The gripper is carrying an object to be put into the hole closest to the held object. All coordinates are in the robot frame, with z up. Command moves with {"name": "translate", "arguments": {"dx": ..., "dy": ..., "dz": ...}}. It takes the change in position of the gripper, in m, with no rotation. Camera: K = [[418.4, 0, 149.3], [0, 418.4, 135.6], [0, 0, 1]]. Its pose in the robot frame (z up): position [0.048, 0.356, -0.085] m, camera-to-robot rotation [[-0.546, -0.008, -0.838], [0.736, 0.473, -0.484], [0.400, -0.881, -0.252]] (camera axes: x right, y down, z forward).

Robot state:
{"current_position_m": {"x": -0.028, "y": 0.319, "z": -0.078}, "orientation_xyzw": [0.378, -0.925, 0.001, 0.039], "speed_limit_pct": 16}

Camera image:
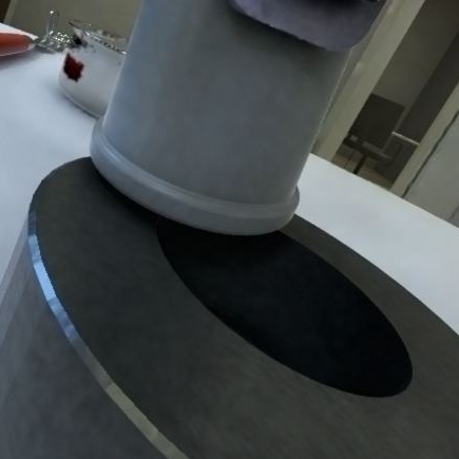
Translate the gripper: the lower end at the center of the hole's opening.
{"name": "translate", "arguments": {"dx": 0.007, "dy": 0.027, "dz": -0.005}}
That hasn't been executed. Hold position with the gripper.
{"name": "translate", "arguments": {"dx": 0.000, "dy": 0.000, "dz": 0.000}}
